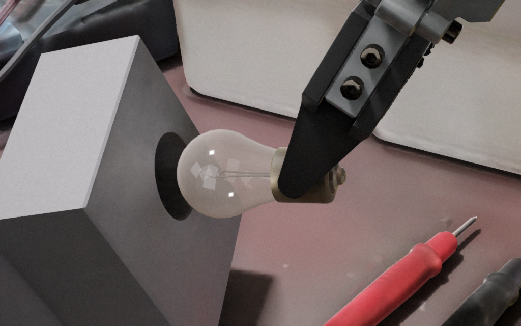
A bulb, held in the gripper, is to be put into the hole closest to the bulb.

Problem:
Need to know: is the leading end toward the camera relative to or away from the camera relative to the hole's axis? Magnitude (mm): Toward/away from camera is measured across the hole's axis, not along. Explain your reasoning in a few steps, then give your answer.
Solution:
Leading end at (180, 173), hole at (175, 176)
Gap along the axis ≈ 3.1 mm
Pushed straight in, it lands at (170, 174)
Its miss has a component of 5.4 px toward the camera
Scale that way ≈ 1.56 px/mm
Offset = 5.4 / 1.56 = 3.5 mm
=> Toward, 3.5 mm
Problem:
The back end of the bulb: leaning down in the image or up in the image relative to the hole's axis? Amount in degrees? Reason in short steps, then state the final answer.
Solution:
Leading end at (180, 173)
30 mm back along its center line: (280, 174)
If it were straight, that would be at (276, 159)
The difference has a component of 16.3 px down in the image
At about 3.61 px/mm, that's 16.3 / 3.61 = 4.5 mm
Its back end leans asin(4.5 / 30) = 9° that way, so its leading end points up in the image
=> Down, 9°
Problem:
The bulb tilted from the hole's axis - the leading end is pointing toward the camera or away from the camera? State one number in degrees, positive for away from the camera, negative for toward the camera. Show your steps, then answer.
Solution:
If it were straight, the bulb would be seen about 64° from end-on
It's seen about 68° from end-on
Its back end leans 68 - 64 = 4° away from the camera, so its leading end points toward the camera
=> -4
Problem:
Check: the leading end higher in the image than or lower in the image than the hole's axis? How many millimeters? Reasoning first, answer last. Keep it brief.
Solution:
Leading end at (180, 173), hole at (175, 176)
Gap along the axis ≈ 3.1 mm
Pushed straight in, it lands at (170, 174)
Its miss has a component of 2.4 px up in the image
Scale that way ≈ 3.48 px/mm
Offset = 2.4 / 3.48 = 0.7 mm
=> Higher, 0.7 mm
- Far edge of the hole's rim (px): (195, 173)
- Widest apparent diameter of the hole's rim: 89 px
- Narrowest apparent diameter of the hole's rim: 40 px
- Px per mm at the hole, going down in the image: 3.5
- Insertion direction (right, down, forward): [-0.91, 0.13, 0.38]
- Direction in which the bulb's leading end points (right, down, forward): [-0.95, -0.01, 0.31]
